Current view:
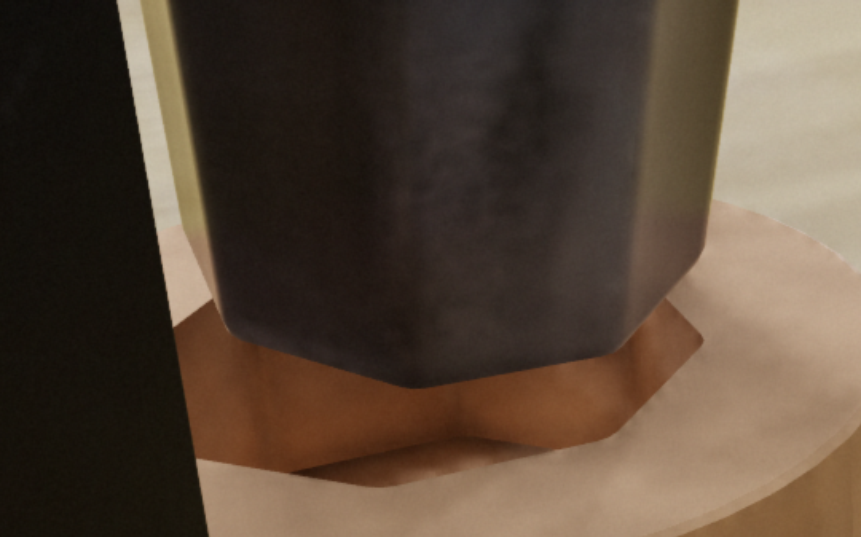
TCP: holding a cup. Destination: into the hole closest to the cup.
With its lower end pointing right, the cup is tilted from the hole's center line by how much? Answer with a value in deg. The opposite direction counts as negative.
-3
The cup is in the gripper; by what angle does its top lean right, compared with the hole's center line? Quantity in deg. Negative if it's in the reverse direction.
+3
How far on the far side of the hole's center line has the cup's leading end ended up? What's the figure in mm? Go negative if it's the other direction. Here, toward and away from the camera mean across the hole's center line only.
+4.4
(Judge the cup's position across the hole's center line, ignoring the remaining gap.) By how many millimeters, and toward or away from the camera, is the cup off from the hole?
4.4 mm away from the camera.
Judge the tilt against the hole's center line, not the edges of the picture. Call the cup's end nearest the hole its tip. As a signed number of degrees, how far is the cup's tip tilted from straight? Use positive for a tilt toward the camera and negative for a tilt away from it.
-9°
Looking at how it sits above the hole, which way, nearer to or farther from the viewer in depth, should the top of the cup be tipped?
Away from the viewer
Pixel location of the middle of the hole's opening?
(414, 352)
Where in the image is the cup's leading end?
(443, 248)
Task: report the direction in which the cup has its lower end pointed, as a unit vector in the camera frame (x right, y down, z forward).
[-0.01, 0.80, 0.60]
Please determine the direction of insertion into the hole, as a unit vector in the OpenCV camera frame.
[0.06, 0.88, 0.47]
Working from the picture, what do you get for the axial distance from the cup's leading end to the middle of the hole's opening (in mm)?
9.2
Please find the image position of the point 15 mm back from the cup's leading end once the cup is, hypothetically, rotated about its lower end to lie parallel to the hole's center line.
(429, 111)
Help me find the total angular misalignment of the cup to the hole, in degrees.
10
